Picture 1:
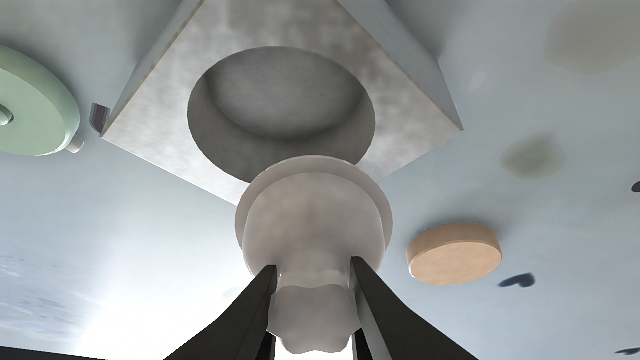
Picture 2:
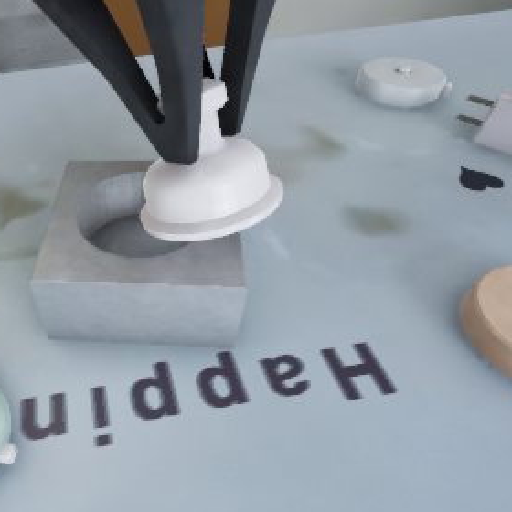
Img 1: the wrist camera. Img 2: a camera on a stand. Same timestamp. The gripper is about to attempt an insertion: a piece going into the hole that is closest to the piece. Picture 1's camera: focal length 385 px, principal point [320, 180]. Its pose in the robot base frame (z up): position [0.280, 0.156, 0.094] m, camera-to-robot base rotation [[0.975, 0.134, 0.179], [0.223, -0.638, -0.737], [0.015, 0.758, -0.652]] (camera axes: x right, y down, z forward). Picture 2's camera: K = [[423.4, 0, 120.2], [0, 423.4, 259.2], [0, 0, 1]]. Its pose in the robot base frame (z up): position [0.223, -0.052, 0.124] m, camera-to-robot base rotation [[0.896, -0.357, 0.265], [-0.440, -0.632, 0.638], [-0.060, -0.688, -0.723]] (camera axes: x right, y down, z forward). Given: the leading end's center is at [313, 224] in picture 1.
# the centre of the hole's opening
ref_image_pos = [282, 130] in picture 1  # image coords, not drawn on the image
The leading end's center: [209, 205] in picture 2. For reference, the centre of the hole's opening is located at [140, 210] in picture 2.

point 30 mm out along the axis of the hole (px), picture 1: [277, 208]
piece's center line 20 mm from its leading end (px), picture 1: [313, 262]
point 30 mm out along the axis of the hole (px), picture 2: [138, 150]
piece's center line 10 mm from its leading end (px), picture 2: [203, 181]
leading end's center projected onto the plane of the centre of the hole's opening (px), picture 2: [205, 234]
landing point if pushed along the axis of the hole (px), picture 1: [313, 190]
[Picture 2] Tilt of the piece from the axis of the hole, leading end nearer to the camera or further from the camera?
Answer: nearer
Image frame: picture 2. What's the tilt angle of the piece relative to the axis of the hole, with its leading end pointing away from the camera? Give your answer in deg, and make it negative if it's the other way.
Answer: -15
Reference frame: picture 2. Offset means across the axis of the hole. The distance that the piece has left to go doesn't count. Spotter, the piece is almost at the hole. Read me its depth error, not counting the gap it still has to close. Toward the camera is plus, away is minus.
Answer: +14 mm
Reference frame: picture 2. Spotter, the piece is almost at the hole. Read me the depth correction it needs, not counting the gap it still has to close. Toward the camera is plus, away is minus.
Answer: -14 mm
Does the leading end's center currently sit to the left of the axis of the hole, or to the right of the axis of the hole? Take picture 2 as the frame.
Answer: right
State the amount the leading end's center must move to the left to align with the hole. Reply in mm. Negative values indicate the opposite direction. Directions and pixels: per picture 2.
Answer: 28
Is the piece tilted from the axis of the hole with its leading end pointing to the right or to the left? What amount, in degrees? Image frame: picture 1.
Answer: 1 degree right
